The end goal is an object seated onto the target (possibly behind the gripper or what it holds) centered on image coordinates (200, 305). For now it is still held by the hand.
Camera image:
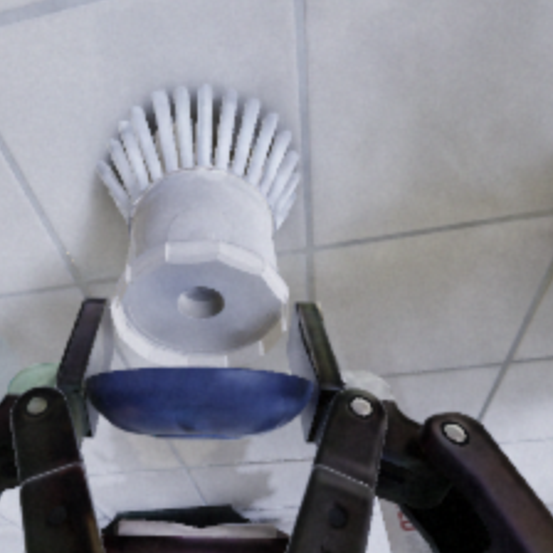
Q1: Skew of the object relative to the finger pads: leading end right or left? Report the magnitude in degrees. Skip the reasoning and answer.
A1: 0°
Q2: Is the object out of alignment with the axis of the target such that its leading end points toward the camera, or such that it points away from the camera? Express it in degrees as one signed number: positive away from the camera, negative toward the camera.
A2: -26
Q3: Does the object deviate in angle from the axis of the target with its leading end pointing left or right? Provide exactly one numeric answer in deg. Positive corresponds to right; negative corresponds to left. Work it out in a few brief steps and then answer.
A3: Leading end at (198, 383)
10 mm back along its center line: (198, 421)
If it were straight, that would be at (198, 416)
The difference has a component of 0.3 px right
At about 3.92 px/mm, that's 0.3 / 3.92 = 0.1 mm
Its back end leans asin(0.1 / 10) = 1° that way, so its leading end points left
Answer: -1
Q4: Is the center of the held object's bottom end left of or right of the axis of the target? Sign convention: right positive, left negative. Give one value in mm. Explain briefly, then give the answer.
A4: Leading end at (198, 383), target at (200, 305)
Gap along the axis ≈ 28.0 mm
Pushed straight on, it lands at (200, 305)
Its miss has a component of 0.7 px left
Scale that way ≈ 3.28 px/mm
Offset = 0.7 / 3.28 = 0.2 mm
Answer: -0.2
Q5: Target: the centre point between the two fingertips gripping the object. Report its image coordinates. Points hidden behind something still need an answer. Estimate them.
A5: (199, 314)
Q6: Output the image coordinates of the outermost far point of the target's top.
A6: (199, 356)
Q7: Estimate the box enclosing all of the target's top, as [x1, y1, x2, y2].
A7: [114, 238, 284, 355]
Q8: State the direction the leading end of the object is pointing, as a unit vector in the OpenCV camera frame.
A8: [0.01, -0.97, 0.26]
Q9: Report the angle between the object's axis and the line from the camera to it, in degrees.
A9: 83°
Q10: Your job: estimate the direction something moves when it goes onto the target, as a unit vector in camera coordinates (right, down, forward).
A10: [0.01, -0.75, 0.66]
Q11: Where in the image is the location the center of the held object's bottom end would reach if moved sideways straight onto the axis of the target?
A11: (199, 382)
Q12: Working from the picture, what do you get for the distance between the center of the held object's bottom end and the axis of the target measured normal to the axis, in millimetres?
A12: 0.4 mm
